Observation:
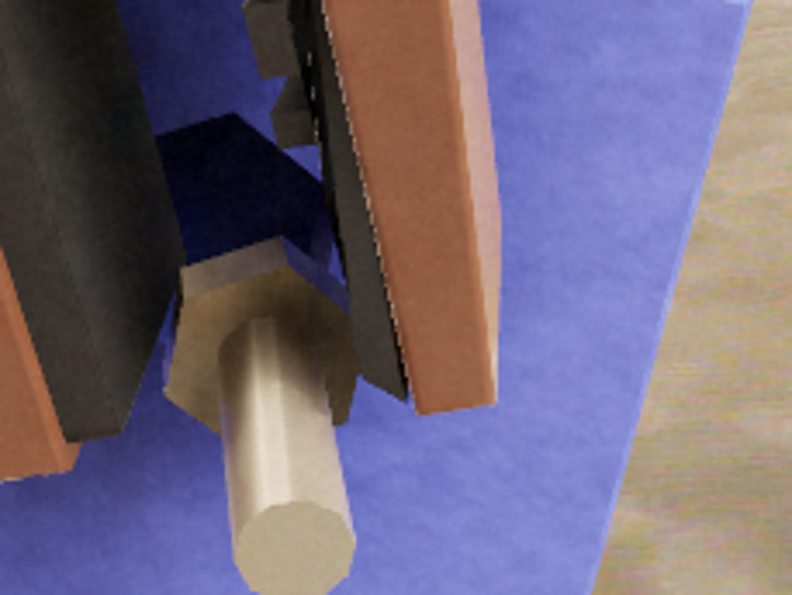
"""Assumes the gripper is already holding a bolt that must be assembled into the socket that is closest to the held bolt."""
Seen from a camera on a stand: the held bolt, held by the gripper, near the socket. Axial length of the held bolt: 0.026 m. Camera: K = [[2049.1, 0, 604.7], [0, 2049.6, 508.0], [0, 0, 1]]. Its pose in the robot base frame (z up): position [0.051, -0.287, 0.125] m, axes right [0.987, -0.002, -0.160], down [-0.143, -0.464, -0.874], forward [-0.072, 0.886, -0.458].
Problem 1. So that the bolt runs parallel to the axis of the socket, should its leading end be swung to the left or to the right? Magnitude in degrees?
right, 1.0°
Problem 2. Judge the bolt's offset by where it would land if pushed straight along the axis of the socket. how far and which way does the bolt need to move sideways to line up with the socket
2.7 mm left
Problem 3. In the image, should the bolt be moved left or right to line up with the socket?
Left
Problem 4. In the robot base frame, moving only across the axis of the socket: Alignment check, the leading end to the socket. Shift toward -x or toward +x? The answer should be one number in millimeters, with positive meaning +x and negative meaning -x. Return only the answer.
-2.8
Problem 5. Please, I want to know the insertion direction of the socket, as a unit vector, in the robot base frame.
[-0.19, 0.98, 0.00]
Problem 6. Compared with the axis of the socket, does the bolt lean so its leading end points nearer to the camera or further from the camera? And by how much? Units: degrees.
nearer, 4.3°
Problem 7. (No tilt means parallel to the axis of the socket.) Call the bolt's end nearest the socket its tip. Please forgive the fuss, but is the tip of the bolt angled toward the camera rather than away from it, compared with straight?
Yes
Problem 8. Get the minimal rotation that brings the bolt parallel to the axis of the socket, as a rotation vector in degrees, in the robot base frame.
[-4, -1, 0]
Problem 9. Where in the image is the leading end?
(262,330)
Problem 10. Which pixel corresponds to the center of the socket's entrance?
(210,239)
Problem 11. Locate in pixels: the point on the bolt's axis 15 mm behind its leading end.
(279,447)
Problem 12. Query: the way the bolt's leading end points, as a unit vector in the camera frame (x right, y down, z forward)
[-0.20, -0.49, 0.85]
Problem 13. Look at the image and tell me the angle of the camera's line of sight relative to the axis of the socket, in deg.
18.1°
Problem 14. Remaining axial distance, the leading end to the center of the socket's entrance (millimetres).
19.7 mm
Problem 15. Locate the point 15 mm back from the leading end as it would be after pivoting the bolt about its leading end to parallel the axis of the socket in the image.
(273,429)
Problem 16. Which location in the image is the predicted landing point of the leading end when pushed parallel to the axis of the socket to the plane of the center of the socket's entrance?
(251,229)
